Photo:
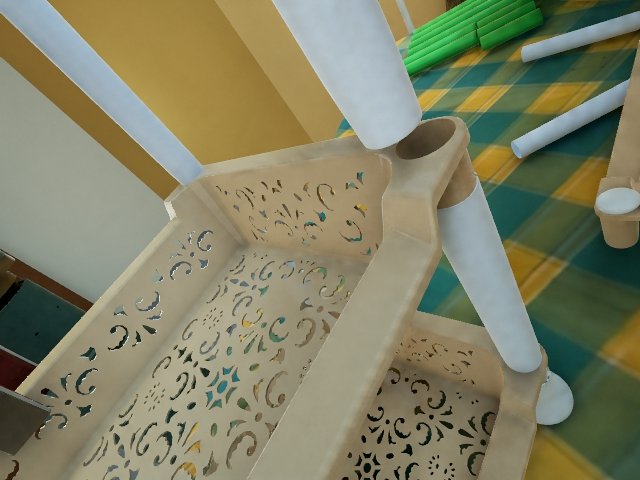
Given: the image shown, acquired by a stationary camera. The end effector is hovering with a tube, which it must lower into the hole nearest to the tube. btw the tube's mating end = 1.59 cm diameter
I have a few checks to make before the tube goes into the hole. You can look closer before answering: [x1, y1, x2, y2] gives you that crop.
[260, 0, 570, 310]
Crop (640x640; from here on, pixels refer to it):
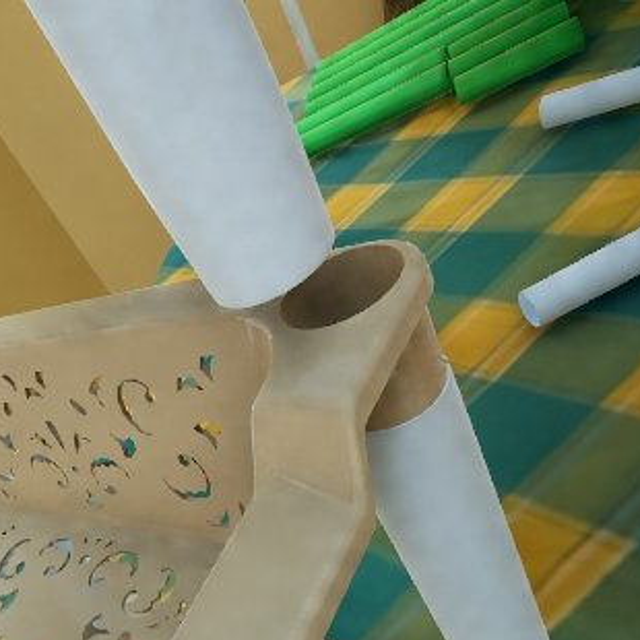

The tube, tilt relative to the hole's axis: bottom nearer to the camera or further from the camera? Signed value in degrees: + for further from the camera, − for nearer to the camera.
-1

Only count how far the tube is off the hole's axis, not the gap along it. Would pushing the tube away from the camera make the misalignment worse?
No

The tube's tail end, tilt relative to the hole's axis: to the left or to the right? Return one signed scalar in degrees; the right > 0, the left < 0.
0
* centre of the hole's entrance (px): (339, 286)
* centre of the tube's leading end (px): (273, 266)
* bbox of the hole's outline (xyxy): [279, 244, 404, 330]
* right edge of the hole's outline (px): (401, 252)
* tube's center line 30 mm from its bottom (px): (135, 2)
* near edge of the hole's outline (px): (355, 316)
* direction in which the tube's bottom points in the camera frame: [0.54, 0.64, 0.54]
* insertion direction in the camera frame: [0.54, 0.64, 0.55]
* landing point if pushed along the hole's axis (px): (308, 333)
